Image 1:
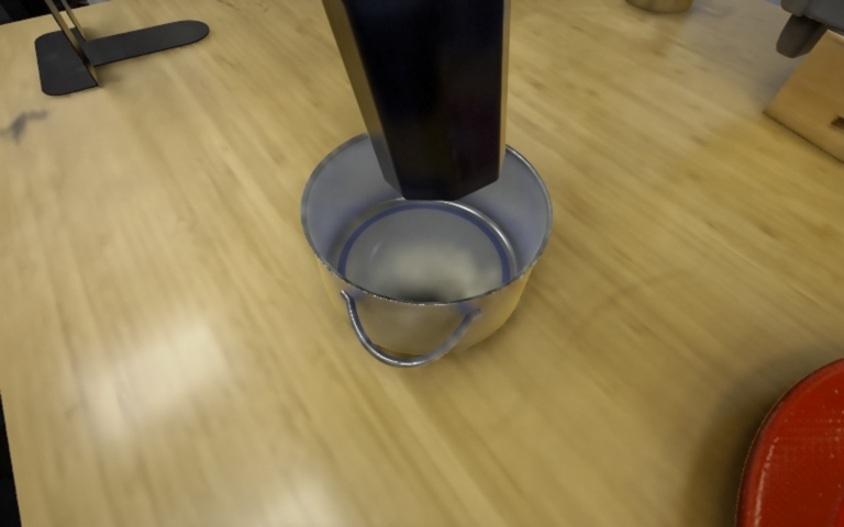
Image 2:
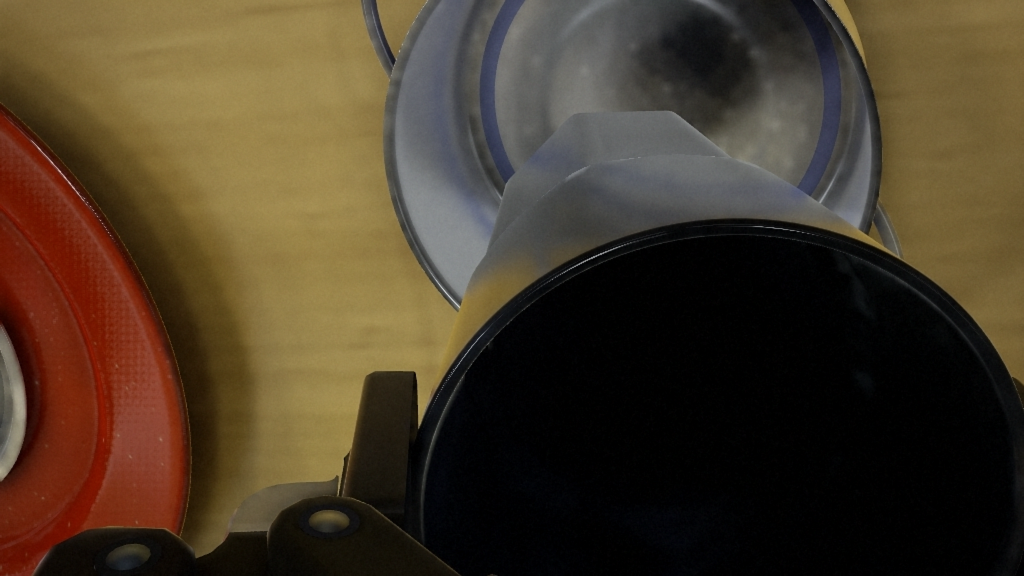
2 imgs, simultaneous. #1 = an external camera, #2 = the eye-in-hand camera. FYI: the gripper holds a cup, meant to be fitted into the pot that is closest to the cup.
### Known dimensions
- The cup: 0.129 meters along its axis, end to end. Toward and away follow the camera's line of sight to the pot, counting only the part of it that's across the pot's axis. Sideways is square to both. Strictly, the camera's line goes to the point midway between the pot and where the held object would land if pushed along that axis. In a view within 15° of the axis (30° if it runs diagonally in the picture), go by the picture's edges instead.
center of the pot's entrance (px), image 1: (427,197)
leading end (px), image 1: (444,168)
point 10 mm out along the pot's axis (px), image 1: (427,181)
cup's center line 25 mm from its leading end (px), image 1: (436,115)
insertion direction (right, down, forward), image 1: [-0.02, 0.59, 0.81]
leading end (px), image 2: (621,225)
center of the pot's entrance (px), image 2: (619,166)
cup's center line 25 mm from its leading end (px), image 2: (632,259)
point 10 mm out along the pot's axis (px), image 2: (612,179)
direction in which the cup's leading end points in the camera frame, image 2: [0.00, -0.33, 0.94]
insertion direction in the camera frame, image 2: [0.25, -0.39, 0.88]
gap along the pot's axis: 11.2 mm
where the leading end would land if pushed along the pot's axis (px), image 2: (629,208)
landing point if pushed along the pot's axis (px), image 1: (443,186)
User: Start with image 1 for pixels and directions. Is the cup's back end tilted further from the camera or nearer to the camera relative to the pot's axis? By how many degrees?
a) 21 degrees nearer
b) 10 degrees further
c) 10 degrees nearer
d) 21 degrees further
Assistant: b
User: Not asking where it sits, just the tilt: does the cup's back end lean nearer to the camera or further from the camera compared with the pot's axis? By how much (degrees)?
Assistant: 10 degrees further
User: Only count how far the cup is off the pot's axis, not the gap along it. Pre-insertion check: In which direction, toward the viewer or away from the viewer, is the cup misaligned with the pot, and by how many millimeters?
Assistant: Away from the viewer, 7.8 mm
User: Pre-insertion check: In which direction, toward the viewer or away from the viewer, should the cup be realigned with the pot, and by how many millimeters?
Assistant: Toward the viewer, 7.8 mm
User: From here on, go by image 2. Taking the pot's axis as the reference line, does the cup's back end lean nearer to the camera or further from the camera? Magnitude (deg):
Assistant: 10 degrees nearer
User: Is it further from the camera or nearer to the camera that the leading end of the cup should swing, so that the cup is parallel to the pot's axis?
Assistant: nearer
